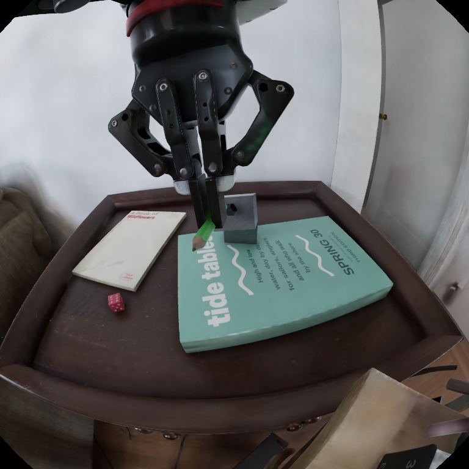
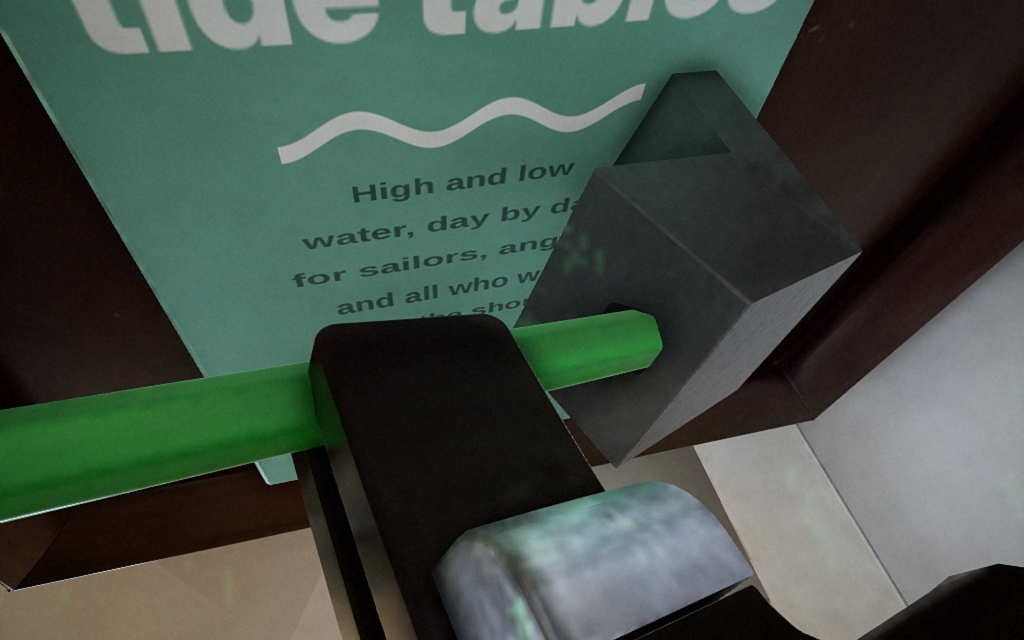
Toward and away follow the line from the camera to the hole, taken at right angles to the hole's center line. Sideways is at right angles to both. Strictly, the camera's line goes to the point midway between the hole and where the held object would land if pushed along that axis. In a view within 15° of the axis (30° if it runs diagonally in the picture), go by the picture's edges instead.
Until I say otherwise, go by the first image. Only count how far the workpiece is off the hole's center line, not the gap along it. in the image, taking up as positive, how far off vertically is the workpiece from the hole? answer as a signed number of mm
+3 mm
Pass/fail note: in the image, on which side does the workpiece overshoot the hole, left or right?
Left
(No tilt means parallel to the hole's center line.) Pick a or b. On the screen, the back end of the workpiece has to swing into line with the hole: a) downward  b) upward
b
